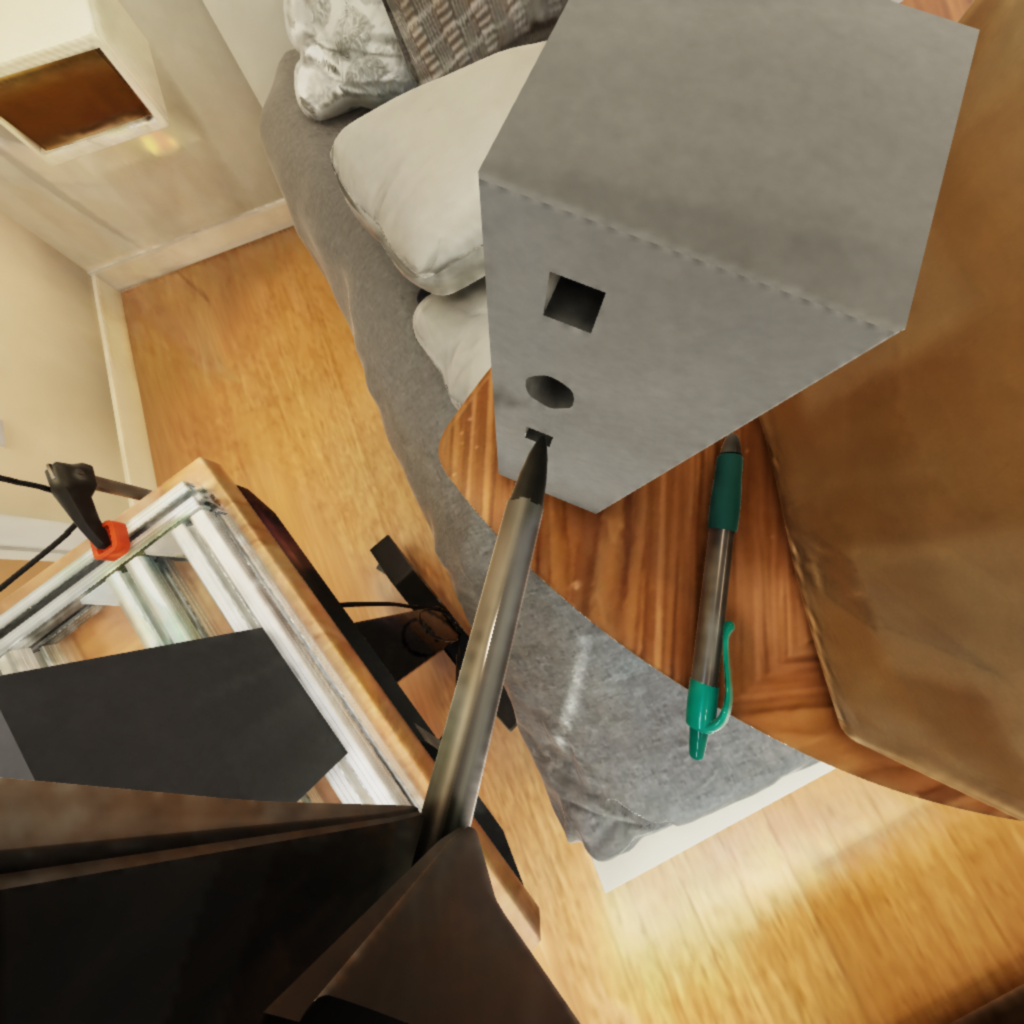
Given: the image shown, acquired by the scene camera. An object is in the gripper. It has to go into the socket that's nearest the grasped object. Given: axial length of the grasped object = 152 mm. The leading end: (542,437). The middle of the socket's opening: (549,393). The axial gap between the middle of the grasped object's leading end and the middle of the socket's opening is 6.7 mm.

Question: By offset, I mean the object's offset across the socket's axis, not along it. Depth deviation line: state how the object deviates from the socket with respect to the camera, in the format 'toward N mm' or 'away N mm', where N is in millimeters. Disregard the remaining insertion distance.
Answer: away 8 mm

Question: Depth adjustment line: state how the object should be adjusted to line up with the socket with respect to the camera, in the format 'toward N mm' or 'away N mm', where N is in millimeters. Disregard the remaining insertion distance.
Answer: toward 8 mm

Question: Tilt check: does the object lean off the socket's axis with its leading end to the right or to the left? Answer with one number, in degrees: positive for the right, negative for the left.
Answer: -7.0

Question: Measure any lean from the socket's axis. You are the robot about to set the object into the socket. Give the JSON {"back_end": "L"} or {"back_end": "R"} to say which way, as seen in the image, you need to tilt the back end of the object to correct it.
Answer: {"back_end": "L"}

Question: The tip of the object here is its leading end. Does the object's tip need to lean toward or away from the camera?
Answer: It needs to lean toward the camera.

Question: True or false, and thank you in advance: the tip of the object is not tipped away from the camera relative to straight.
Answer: False
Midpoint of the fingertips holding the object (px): (435,847)
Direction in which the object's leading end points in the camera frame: [0.24, -0.90, 0.37]
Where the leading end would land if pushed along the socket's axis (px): (553,413)
